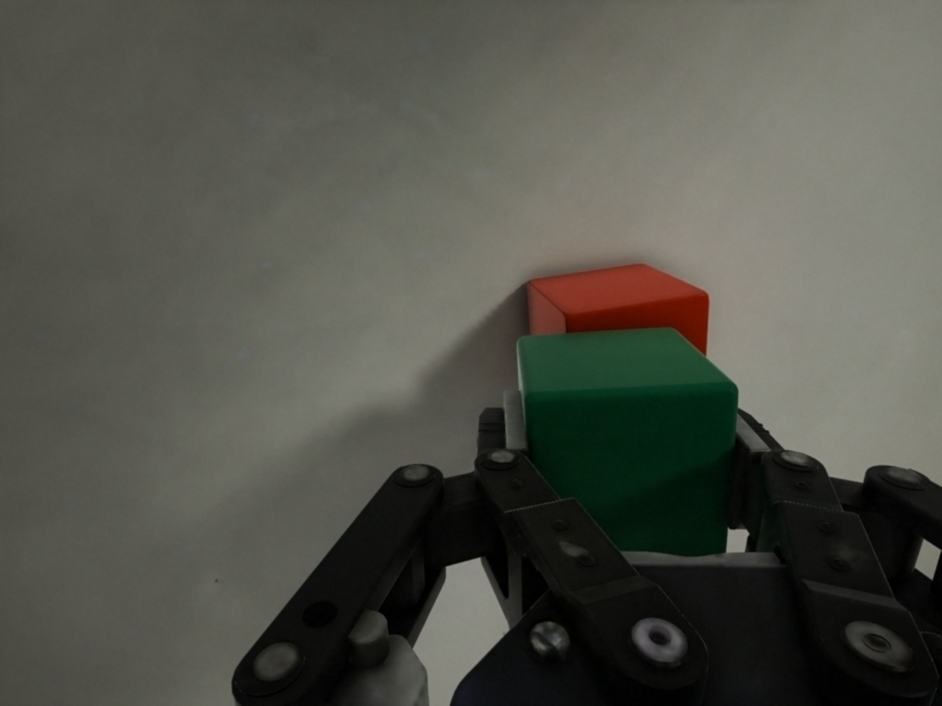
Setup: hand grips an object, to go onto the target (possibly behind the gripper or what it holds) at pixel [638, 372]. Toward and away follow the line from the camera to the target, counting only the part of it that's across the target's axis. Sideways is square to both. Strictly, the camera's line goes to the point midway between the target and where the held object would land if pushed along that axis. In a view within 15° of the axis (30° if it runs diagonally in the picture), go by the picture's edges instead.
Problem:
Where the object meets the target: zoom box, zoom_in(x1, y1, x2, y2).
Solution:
zoom_in(320, 180, 730, 590)
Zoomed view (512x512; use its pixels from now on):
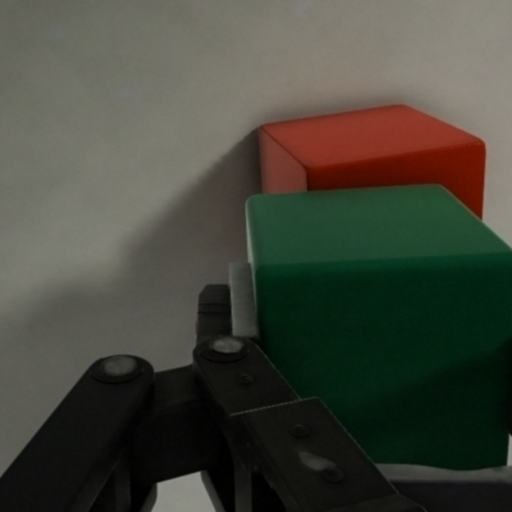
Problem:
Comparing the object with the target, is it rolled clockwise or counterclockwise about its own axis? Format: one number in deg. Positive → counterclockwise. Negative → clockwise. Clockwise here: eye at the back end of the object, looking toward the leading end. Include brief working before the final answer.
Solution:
Across its leading end, its midline runs from x=249, y=284 to x=439, y=275
Matched to the target, that would run from x=249, y=287 to x=439, y=272
So it's rolled about 2° clockwise
Answer: -2
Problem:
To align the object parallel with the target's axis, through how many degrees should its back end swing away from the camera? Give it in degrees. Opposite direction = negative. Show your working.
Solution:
If it were straight, the object would be seen about 34° from end-on
It's seen about 25° from end-on
Its back end leans 34 - 25 = 9° towards the camera, so its leading end points away from the camera
Answer: 9
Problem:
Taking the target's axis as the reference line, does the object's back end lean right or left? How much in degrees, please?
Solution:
6° left
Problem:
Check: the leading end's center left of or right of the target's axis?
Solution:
left
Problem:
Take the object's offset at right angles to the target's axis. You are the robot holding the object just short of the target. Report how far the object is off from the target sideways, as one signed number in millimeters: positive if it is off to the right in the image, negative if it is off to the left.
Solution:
-17.5 mm
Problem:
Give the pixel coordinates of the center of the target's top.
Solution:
x=398, y=240
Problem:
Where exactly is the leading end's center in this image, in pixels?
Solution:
x=343, y=280
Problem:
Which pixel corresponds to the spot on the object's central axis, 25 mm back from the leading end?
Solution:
x=361, y=323
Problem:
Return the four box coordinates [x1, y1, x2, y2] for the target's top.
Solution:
[306, 140, 488, 334]
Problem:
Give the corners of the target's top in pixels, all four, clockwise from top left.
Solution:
x=306, y=168, x=488, y=140, x=479, y=304, x=313, y=334
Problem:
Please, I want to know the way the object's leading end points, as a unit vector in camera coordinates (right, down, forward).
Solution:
[0.05, -0.31, 0.95]
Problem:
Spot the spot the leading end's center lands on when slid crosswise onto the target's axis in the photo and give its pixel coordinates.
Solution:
x=408, y=249
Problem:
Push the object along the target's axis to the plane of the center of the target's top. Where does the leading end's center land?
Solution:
x=335, y=270
